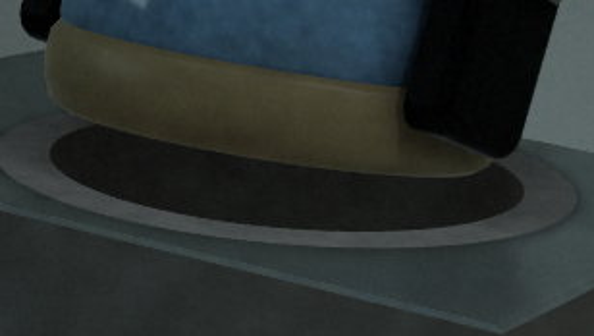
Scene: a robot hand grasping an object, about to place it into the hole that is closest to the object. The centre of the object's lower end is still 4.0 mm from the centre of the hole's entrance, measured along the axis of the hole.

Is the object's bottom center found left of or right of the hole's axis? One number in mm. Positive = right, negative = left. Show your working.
Bottom at [270, 134], hole at [289, 167]
Gap along the axis ≈ 4.0 mm
Pushed straight in, it lands at [268, 162]
Its miss has a component of 21.2 px left
Scale that way ≈ 7.12 px/mm
Offset = 21.2 / 7.12 = 3.0 mm
=> -3.0

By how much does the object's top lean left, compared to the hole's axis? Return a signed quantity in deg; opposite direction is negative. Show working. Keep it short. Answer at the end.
Bottom at [270, 134]
10 mm back along its center line: [281, 64]
If it were straight, that would be at [276, 65]
The difference has a component of 5.3 px right
At about 7.17 px/mm, that's 5.3 / 7.17 = 0.7 mm
Its top leans asin(0.7 / 10) = 4° that way, so its bottom points left
=> -4

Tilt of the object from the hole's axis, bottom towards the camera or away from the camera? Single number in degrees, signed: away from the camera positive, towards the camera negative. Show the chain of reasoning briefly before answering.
If it were straight, the object would be seen about 77° from end-on
It's seen about 84° from end-on
Its top leans 84 - 77 = 7° away from the camera, so its bottom points towards the camera
=> -7
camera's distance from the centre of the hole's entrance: 32.7 cm
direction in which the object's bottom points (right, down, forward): [-0.17, 0.97, 0.16]
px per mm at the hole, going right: 7.1
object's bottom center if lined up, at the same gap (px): [291, 140]
